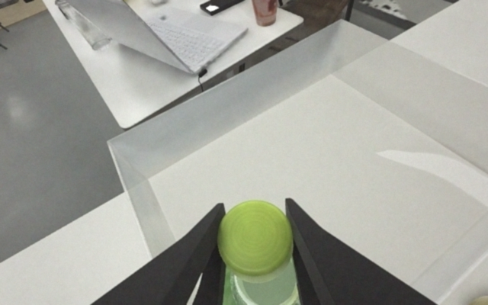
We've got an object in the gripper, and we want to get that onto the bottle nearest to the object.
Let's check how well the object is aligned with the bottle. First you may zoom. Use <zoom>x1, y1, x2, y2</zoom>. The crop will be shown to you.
<zoom>160, 145, 320, 305</zoom>
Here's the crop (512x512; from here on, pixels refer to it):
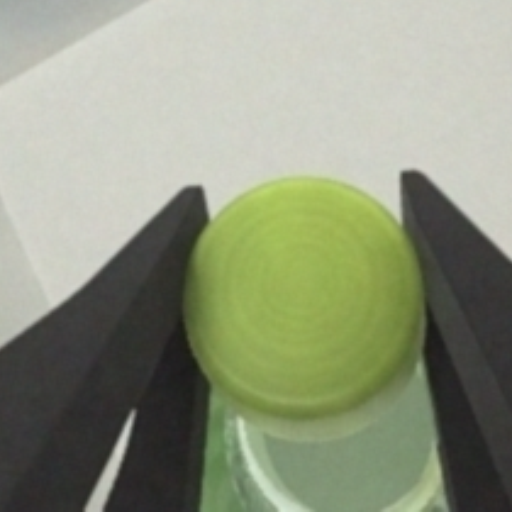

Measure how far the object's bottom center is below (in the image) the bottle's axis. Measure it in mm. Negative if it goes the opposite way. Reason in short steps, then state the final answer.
Bottom at [308, 314], bottle at [339, 398]
Gap along the axis ≈ 3.2 mm
Pushed straight on, it lands at [310, 319]
Its miss has a component of 79.6 px toward the top of the picture
Scale that way ≈ 8.17 px/mm
Offset = 79.6 / 8.17 = 9.7 mm
Answer: -9.7

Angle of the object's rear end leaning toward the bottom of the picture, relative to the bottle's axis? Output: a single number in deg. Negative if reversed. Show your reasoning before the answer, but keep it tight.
Bottom at [308, 314]
10 mm back along its center line: [301, 286]
If it were straight, that would be at [301, 294]
The difference has a component of 7.7 px toward the top of the picture
At about 8.43 px/mm, that's 7.7 / 8.43 = 0.9 mm
Its rear end leans asin(0.9 / 10) = 5° that way, so its bottom points toward the bottom of the picture
Answer: -5

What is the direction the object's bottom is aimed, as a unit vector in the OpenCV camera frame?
[0.13, 0.63, 0.76]

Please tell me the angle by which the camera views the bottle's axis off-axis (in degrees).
8°

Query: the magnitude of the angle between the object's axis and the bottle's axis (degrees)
5°
